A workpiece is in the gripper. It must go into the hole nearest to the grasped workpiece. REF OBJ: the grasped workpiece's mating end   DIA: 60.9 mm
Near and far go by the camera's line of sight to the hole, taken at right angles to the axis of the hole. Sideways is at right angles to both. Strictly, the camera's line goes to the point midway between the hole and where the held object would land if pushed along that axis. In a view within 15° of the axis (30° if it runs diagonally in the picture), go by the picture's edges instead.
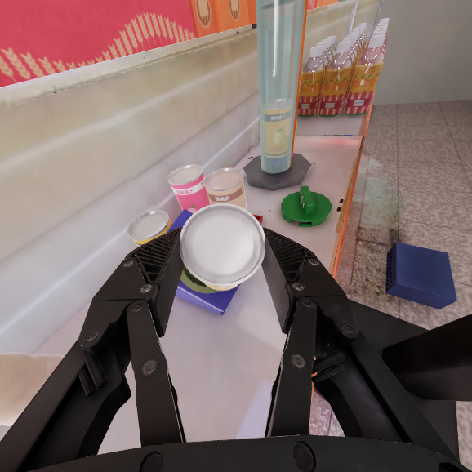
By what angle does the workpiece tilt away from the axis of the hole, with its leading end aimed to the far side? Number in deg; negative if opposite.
7
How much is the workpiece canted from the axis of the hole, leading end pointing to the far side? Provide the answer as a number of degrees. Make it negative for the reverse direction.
7
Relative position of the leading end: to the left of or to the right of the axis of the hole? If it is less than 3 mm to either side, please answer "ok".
right
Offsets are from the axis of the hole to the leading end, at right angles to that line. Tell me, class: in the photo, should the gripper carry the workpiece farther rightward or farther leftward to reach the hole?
It should carry it farther leftward.
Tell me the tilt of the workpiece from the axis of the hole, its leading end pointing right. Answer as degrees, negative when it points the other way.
7
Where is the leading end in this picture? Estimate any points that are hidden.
(222,265)
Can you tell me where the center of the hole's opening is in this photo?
(208,260)
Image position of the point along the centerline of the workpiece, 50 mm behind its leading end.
(222,255)
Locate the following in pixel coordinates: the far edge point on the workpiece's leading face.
(233,243)
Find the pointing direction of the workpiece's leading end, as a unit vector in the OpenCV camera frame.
[-0.05, 0.25, 0.97]
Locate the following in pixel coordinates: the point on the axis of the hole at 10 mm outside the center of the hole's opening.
(209,258)
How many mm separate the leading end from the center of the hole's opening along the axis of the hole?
Unclear at this size: about 0 to 21 mm. A closer look would settle it.
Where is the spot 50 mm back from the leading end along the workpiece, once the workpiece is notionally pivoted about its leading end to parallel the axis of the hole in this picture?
(231,253)
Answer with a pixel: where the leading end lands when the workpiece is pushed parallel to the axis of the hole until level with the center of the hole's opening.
(221,266)
